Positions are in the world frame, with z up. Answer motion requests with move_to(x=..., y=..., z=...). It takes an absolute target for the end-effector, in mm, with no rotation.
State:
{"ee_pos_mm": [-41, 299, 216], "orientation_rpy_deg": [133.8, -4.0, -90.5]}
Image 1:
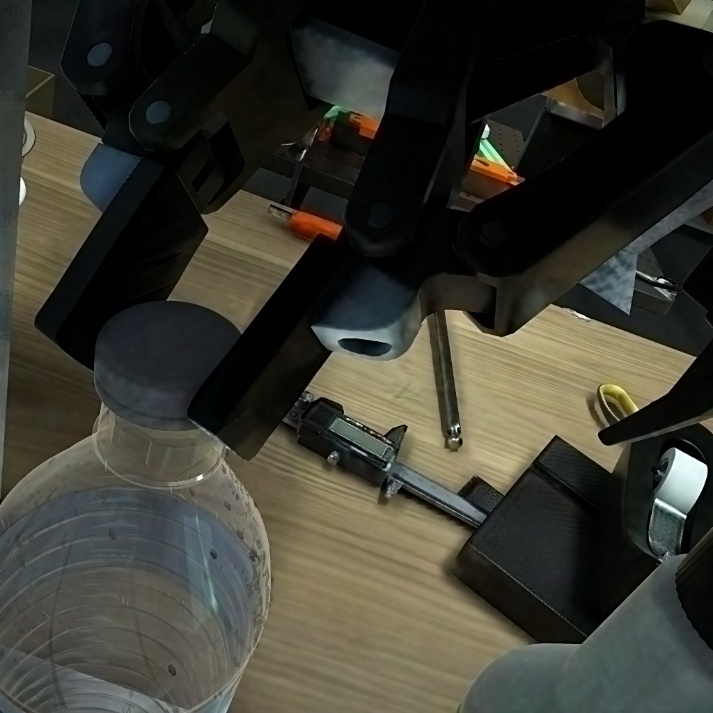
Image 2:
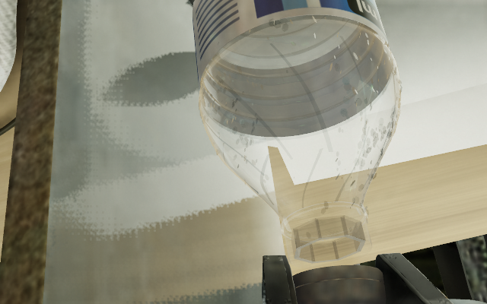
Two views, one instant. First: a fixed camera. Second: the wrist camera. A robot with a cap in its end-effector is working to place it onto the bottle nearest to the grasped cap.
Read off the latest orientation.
[133.8, -4.0, -90.5]

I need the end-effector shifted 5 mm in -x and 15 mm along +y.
move_to(x=-46, y=314, z=216)
